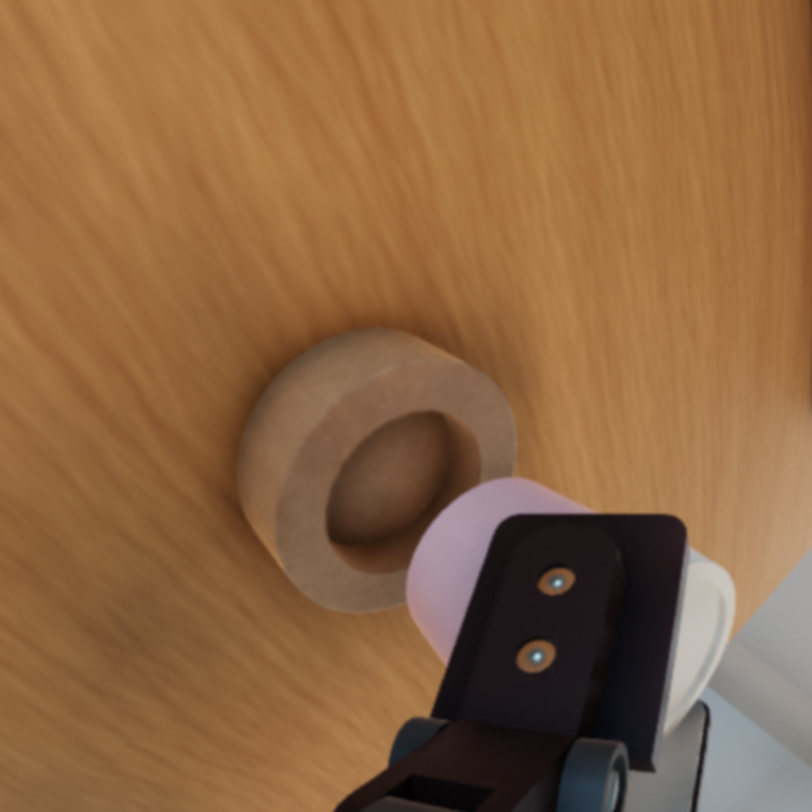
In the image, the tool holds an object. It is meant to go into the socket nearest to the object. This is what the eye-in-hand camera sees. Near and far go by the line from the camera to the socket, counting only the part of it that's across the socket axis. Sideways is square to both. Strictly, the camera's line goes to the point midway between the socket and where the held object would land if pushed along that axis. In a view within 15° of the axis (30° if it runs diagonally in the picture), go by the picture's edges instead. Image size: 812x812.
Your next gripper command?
Tilt the object's tail end 6° away from the camera, pivoting on its leading end. Move the object 2 mm towards the camera. Then slide it straight in.
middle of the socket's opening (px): [407, 496]
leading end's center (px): [488, 564]
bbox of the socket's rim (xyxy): [325, 410, 481, 574]
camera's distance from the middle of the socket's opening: 17.4 cm
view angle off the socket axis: 45°
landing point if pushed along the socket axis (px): [413, 499]
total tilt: 6°
